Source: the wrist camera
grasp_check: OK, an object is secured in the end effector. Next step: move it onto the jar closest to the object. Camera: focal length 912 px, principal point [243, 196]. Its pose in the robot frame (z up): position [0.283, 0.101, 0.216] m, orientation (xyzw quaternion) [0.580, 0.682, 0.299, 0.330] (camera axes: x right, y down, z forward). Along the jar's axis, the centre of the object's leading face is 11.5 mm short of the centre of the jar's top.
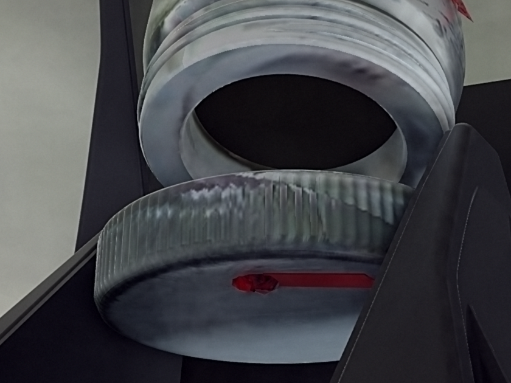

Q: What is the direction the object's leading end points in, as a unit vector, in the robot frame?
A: [-0.21, -0.12, -0.97]
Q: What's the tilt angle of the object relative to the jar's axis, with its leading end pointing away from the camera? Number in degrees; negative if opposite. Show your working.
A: If it were straight, the object would be seen about 56° from end-on
It's seen about 69° from end-on
Its rear end leans 69 - 56 = 13° away from the camera, so its leading end points toward the camera
So: -13
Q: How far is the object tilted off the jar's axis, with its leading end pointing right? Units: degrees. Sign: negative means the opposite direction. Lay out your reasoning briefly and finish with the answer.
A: Leading end at [283, 248]
10 mm back along its center line: [284, 315]
If it were straight, that would be at [277, 308]
The difference has a component of 7.5 px right
At about 7.27 px/mm, that's 7.5 / 7.27 = 1.0 mm
Its rear end leans asin(1.0 / 10) = 6° that way, so its leading end points left
So: -6
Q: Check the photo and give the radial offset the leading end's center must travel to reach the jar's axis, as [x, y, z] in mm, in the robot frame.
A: [-6.9, -0.7, 0.0]
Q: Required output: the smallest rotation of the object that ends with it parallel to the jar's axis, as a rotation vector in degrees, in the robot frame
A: [7, -12, 0]
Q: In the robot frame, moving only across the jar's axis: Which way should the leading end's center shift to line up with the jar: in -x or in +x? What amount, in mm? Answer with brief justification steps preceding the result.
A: Move right ≈ -0.1 mm, along [-0.09, 1.00, 0.00]
Move away from the camera ≈ -6.9 mm, along [1.00, 0.09, 0.00]
x: -0.1 × -0.09 + -6.9 × 1.0 = -6.9 mm
So: 6.9 mm -x
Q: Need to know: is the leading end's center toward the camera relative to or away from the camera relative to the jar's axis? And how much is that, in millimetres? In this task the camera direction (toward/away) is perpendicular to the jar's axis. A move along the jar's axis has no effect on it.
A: 6.9 mm away
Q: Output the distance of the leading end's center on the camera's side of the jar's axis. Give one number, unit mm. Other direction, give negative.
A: -6.9
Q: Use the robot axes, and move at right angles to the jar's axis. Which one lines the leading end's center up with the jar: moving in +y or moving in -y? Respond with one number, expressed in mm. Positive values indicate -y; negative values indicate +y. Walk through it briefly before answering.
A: Move right ≈ -0.1 mm, along [-0.09, 1.00, 0.00]
Move away from the camera ≈ -6.9 mm, along [1.00, 0.09, 0.00]
y: -0.1 × 1.0 + -6.9 × 0.09 = -0.7 mm
So: 0.7
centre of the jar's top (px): [291, 155]
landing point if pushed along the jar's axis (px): [289, 185]
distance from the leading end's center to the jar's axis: 6.9 mm
